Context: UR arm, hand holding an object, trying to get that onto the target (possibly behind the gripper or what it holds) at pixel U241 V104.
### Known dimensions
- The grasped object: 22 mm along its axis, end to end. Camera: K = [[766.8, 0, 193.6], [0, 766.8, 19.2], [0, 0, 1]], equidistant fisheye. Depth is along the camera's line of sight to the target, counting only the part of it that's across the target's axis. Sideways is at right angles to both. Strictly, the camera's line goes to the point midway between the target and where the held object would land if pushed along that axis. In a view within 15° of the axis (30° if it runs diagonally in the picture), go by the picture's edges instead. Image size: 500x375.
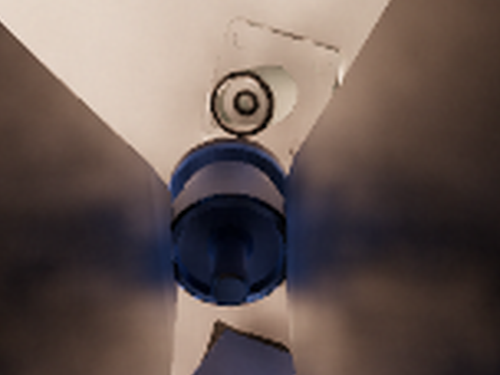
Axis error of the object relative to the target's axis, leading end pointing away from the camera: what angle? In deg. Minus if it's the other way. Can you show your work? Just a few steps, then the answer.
Leading end at (229, 191)
20 mm back along its center line: (230, 277)
If it were straight, that would be at (170, 235)
The difference has a component of 23.7 px nearer to the camera
At about 9.47 px/mm, that's 23.7 / 9.47 = 2.5 mm
Its rear end leans asin(2.5 / 20) = 7° that way, so its leading end points further from the camera
Answer: 7

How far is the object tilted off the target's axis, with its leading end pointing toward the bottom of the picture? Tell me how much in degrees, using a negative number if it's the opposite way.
-19

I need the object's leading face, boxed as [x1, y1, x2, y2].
[168, 135, 289, 244]

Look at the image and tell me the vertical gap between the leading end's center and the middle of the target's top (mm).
5.2 mm

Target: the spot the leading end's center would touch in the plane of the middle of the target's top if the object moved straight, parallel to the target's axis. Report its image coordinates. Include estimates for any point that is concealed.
(240, 182)

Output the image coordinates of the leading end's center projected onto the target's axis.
(229, 109)
